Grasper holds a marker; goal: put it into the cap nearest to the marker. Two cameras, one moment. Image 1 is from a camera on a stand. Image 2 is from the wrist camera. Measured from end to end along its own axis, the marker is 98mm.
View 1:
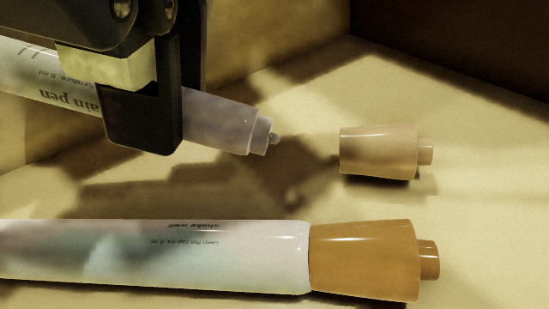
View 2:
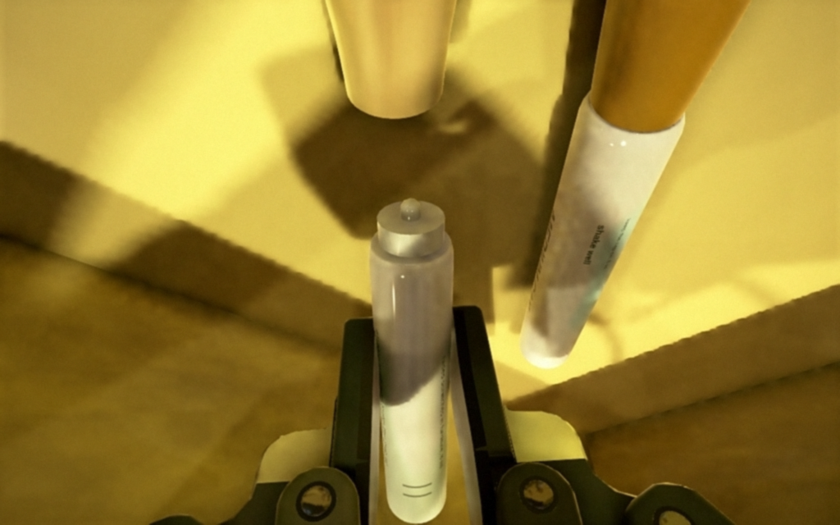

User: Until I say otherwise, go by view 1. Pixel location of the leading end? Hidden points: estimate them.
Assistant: (279, 140)
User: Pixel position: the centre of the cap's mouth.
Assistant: (340, 150)
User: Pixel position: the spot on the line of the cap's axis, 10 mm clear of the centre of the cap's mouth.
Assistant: (309, 150)
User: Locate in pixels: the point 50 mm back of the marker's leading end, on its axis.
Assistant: (131, 99)
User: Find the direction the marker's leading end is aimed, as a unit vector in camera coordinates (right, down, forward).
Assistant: [0.96, 0.27, -0.03]
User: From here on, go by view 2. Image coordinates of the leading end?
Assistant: (410, 199)
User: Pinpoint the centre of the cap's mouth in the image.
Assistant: (394, 88)
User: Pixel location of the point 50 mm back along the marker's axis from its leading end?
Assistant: (414, 385)
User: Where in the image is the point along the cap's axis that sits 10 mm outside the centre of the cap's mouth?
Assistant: (397, 140)
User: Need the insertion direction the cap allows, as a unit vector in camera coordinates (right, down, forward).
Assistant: [0.01, -0.58, -0.82]
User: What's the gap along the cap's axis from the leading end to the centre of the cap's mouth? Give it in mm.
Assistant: 19 mm
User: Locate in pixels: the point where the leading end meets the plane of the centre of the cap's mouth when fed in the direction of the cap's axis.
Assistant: (409, 111)
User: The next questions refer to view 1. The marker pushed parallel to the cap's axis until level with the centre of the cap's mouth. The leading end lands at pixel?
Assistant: (339, 140)
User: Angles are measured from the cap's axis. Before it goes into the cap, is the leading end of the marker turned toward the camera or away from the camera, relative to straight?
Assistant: away
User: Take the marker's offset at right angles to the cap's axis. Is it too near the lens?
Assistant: Yes
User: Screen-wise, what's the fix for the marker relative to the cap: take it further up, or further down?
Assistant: Take it further down on the screen.
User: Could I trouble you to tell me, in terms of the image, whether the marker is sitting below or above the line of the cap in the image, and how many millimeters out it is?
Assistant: Above, 3 mm
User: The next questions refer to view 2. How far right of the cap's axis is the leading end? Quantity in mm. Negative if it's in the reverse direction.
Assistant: +2
